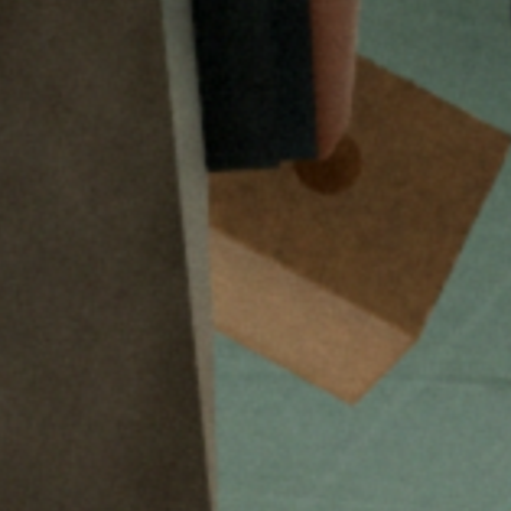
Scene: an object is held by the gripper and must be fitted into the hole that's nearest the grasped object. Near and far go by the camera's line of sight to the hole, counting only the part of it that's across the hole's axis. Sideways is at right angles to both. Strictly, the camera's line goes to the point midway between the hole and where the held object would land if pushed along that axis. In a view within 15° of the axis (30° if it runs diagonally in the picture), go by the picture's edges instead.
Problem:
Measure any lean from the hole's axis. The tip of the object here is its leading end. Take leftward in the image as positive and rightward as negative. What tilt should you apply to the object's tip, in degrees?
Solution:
7°

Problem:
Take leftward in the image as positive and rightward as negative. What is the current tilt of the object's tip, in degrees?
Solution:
-7°

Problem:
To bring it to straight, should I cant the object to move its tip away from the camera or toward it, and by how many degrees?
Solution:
Tip toward the camera, 4°

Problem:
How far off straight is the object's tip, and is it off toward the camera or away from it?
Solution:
4°, away from the camera

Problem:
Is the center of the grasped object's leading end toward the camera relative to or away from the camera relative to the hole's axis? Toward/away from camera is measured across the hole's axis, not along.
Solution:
toward

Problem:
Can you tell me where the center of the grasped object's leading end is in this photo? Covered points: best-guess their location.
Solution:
x=316, y=143

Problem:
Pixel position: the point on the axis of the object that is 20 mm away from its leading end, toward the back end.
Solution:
x=315, y=91

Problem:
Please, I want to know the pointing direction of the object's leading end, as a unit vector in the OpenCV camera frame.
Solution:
[0.04, 0.39, 0.92]

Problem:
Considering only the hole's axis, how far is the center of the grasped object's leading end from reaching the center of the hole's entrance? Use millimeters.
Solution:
16.3 mm

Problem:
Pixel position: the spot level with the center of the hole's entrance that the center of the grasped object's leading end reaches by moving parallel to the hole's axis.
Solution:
x=296, y=182

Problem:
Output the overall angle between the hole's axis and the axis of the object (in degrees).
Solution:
8
